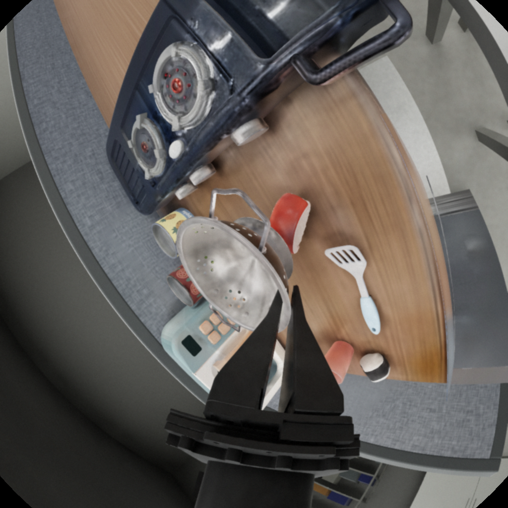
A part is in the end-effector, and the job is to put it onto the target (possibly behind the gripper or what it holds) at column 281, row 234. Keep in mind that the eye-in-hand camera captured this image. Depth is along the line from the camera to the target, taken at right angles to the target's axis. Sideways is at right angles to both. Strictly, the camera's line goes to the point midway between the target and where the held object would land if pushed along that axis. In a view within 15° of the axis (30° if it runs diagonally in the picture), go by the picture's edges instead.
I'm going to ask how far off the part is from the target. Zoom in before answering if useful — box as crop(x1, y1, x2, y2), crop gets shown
crop(180, 190, 310, 320)
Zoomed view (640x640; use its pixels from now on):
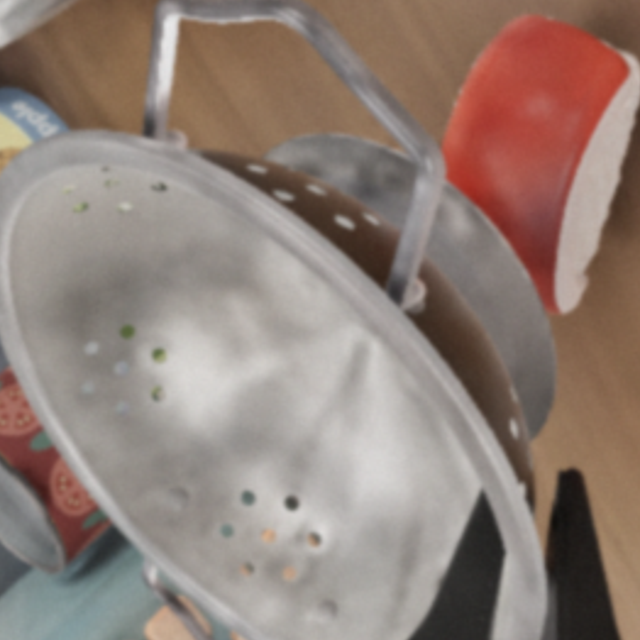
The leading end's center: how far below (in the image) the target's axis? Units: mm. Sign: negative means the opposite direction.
-2.5
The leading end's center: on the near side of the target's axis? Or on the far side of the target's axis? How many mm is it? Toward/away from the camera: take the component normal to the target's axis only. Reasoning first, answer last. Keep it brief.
Leading end at (387, 308), target at (499, 221)
Gap along the axis ≈ 35.1 mm
Pushed straight on, it lands at (503, 198)
Its miss has a component of 18.5 px to the near side
Scale that way ≈ 4.03 px/mm
Offset = 18.5 / 4.03 = 4.6 mm
Answer: Near side, 4.6 mm
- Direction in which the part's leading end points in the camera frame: [0.59, -0.55, 0.59]
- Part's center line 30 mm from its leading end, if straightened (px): (263, 425)
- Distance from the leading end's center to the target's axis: 5.2 mm
